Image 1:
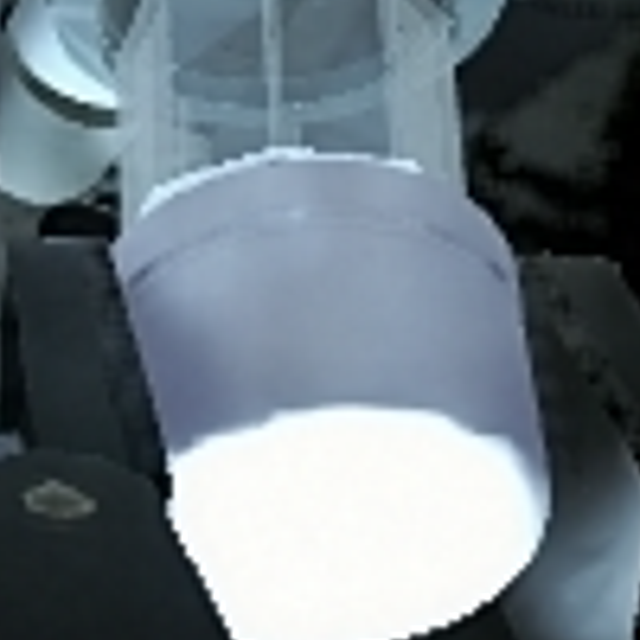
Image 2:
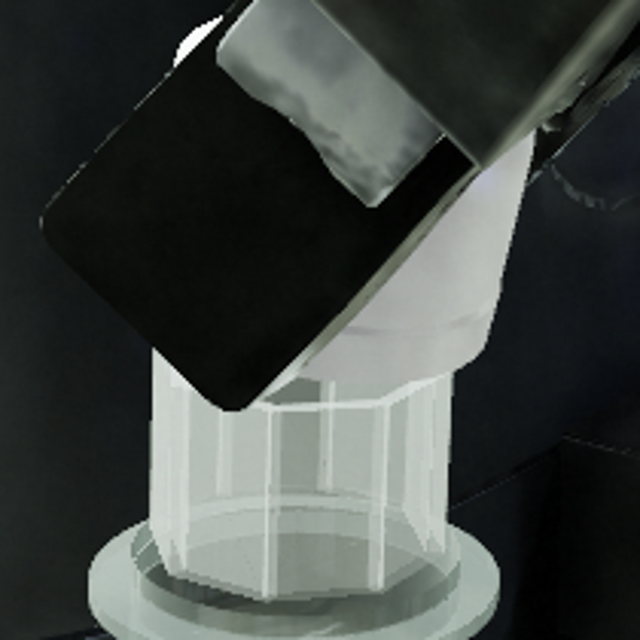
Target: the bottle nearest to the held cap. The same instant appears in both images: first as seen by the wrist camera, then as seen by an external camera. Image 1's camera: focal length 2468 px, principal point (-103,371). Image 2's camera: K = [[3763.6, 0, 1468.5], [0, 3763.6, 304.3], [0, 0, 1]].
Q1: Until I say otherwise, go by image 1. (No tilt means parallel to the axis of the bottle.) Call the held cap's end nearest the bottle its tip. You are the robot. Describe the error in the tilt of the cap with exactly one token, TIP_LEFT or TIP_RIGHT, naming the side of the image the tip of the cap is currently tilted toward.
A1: TIP_LEFT

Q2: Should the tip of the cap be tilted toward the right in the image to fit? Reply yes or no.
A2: yes

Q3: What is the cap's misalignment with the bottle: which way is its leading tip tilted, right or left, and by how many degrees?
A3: Left, 3 degrees

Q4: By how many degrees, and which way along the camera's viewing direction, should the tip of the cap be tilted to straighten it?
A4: 12° toward the camera

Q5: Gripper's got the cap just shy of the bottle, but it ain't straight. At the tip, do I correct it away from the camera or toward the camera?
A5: Toward
